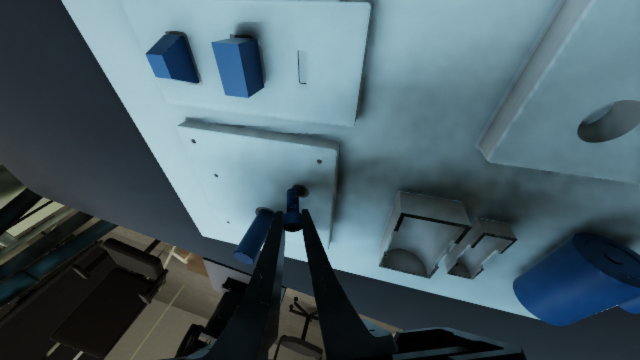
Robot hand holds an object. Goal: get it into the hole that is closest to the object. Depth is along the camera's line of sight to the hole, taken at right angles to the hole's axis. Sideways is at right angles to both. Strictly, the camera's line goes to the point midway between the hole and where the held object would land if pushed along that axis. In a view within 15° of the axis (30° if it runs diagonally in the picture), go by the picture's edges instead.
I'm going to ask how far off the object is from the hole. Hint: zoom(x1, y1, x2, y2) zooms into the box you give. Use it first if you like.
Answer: zoom(250, 150, 350, 250)
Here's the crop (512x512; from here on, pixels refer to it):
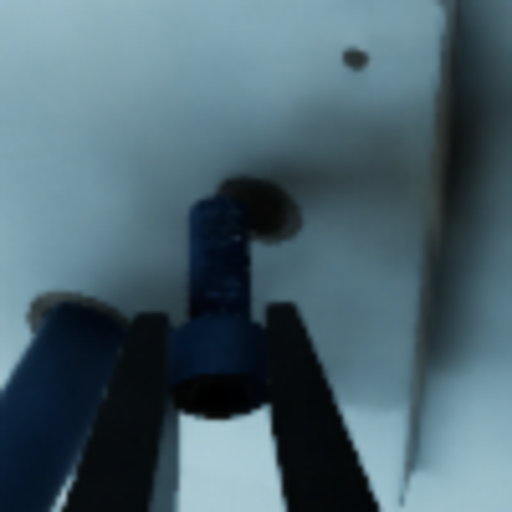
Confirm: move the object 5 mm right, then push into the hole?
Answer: Not yet. Tilt the object's back end 22 deg left and 3 deg to the near side, pivoting on its leading end. Then make that move, and guide it straight in.
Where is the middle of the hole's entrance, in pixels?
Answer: (257, 211)
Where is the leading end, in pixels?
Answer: (218, 211)
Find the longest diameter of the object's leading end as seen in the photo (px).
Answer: 61
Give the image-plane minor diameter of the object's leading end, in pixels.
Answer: 36
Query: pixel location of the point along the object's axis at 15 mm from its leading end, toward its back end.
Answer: (219, 304)
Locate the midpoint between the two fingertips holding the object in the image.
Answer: (209, 319)
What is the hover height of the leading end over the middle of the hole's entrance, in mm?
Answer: 3
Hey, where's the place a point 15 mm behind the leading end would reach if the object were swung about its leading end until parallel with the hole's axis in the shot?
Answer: (179, 289)
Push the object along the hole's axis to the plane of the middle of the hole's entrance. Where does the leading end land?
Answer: (226, 195)
